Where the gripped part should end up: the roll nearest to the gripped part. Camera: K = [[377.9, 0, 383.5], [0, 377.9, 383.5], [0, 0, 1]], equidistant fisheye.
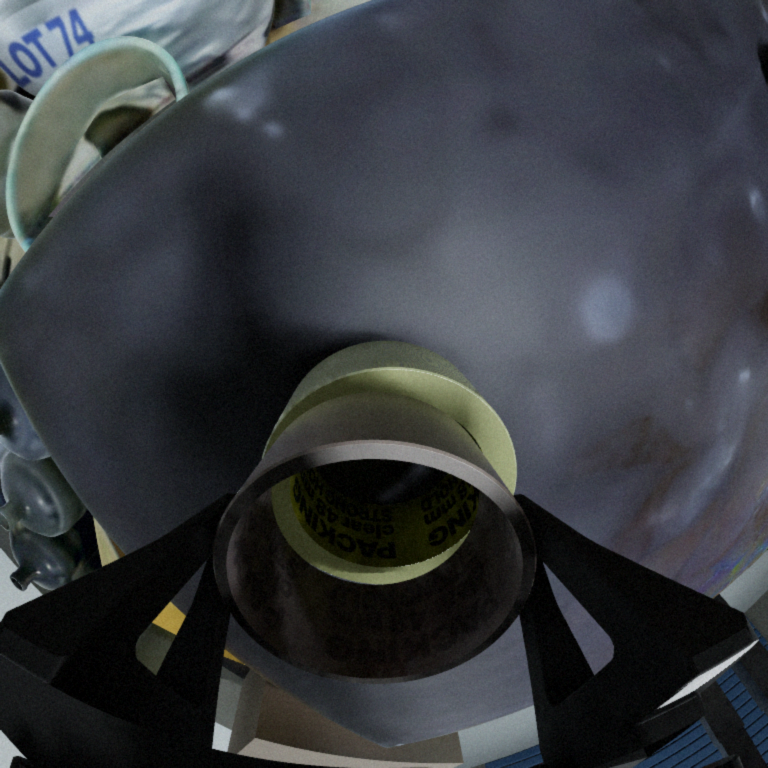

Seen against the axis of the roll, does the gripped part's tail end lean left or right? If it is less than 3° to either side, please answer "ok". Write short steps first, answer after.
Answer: Leading end at (375, 505)
30 mm back along its center line: (374, 554)
If it were straight, that would be at (377, 563)
The difference has a component of 2.0 px left
At about 3.42 px/mm, that's 2.0 / 3.42 = 0.6 mm
Its tail end leans asin(0.6 / 30) = 1° that way, so its leading end points right
=> ok

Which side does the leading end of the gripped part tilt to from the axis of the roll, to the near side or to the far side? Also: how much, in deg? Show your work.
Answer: If it were straight, the gripped part would be seen about 36° from end-on
It's seen about 29° from end-on
Its tail end leans 36 - 29 = 7° to the near side, so its leading end points to the far side
=> far side, 7°

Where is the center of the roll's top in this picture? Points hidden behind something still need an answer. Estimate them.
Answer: (390, 496)

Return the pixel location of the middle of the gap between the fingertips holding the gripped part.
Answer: (374, 514)

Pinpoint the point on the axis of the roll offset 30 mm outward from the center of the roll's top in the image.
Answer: (396, 549)

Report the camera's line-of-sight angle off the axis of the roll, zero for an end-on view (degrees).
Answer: 34°

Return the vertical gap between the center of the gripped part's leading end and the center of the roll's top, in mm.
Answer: 6.5 mm

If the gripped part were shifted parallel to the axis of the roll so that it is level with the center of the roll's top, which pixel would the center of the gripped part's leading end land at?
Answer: (374, 495)

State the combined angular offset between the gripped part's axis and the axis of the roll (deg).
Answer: 7°
